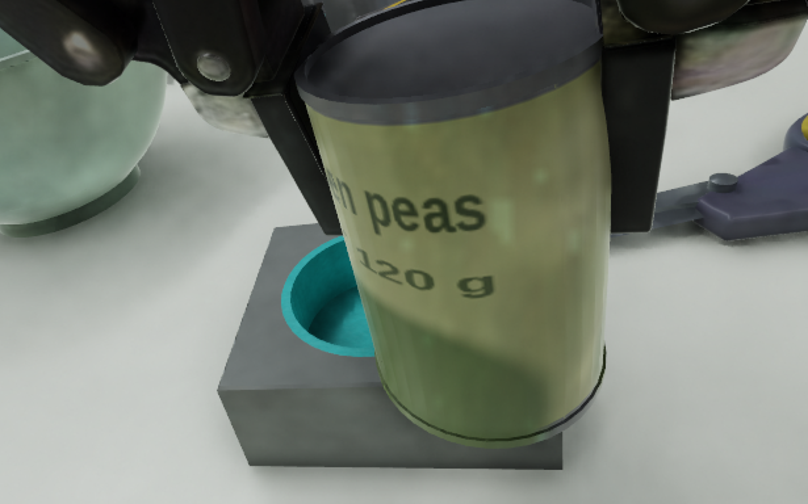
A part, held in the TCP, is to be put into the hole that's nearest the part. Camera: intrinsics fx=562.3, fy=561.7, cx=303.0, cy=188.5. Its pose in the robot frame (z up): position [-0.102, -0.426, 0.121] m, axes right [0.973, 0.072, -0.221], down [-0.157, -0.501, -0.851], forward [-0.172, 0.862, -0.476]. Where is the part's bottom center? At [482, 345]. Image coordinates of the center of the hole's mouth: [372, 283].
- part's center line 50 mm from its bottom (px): [448, 115]
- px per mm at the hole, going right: 3.9
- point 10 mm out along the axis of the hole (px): [365, 251]
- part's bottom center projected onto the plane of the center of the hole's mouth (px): [485, 371]
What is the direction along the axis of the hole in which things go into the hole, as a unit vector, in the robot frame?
[0.00, 0.00, -1.00]
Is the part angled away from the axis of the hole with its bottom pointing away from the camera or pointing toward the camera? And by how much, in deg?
away, 2 degrees
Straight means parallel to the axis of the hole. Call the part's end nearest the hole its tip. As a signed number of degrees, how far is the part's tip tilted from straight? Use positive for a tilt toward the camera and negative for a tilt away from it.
-2°
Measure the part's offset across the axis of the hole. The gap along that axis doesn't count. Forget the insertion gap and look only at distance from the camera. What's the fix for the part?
Move it away from the camera.
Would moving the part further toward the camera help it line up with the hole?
No
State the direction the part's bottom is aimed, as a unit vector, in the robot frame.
[0.04, 0.03, -1.00]
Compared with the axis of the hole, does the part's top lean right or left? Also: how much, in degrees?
left, 2 degrees
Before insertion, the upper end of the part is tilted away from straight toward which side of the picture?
Left
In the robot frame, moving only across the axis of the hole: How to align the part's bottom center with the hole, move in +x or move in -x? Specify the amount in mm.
-x, 22 mm
